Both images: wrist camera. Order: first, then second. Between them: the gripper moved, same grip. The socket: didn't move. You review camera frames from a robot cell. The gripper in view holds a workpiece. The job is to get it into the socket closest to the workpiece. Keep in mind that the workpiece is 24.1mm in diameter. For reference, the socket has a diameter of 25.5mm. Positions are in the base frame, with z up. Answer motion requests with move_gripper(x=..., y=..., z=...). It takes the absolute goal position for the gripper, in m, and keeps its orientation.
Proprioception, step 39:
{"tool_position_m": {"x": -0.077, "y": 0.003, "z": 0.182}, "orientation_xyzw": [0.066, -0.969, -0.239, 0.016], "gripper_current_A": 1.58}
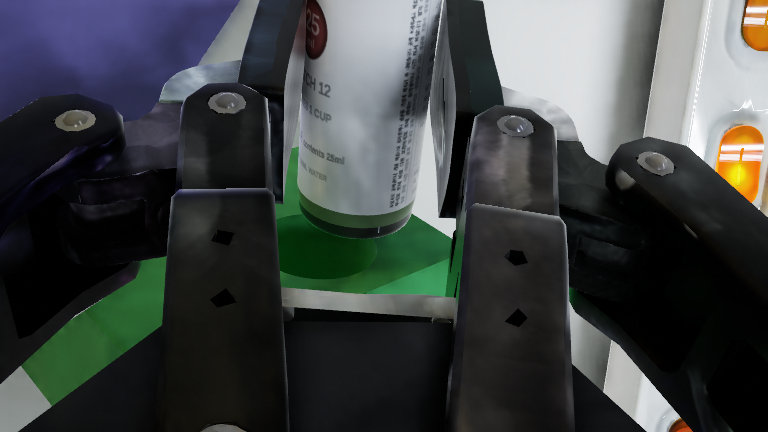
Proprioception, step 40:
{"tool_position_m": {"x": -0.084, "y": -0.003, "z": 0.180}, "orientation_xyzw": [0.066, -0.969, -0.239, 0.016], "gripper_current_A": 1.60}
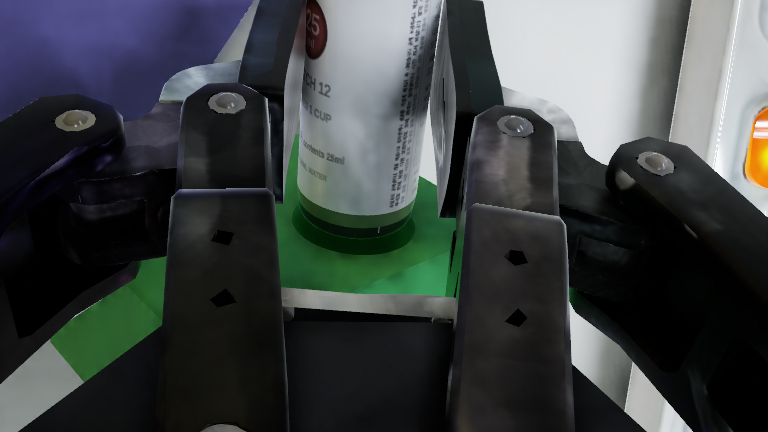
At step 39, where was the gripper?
{"x": -0.077, "y": 0.003, "z": 0.182}
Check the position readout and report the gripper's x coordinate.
-0.084
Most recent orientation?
[0.066, -0.969, -0.239, 0.016]
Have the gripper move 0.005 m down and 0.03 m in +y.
move_gripper(x=-0.084, y=0.027, z=0.175)
